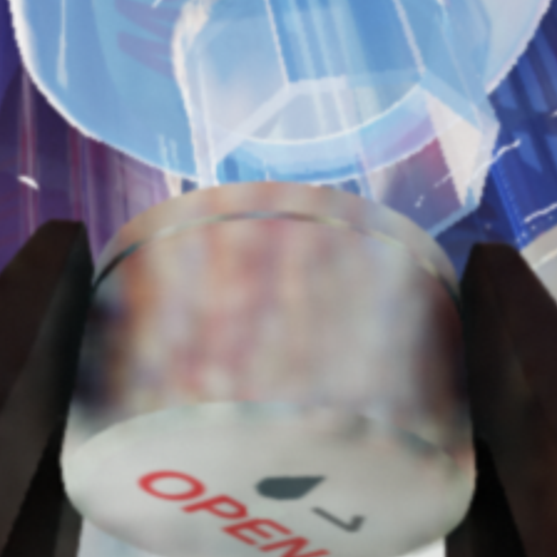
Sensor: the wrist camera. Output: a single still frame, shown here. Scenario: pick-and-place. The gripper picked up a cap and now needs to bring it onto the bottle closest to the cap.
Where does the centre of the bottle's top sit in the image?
(347, 187)
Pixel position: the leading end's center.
(275, 303)
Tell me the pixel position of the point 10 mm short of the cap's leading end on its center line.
(271, 401)
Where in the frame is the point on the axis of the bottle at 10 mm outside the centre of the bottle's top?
(372, 280)
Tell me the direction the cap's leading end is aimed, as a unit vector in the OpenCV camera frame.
[0.04, -0.80, 0.60]
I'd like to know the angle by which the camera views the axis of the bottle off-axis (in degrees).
50 deg
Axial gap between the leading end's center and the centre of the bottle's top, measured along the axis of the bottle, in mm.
5.5 mm
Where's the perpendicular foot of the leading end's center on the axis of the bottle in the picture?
(360, 237)
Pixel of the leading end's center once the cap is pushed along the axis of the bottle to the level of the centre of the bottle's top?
(266, 254)
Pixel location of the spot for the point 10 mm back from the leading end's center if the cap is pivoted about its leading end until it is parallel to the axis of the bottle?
(293, 402)
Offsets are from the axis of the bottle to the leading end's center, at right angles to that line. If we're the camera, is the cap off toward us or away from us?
away from us
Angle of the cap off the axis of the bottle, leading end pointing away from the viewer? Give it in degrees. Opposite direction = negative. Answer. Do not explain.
4
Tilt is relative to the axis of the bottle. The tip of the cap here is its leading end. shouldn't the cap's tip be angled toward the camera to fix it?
yes
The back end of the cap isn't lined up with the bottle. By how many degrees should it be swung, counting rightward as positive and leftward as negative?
+10°
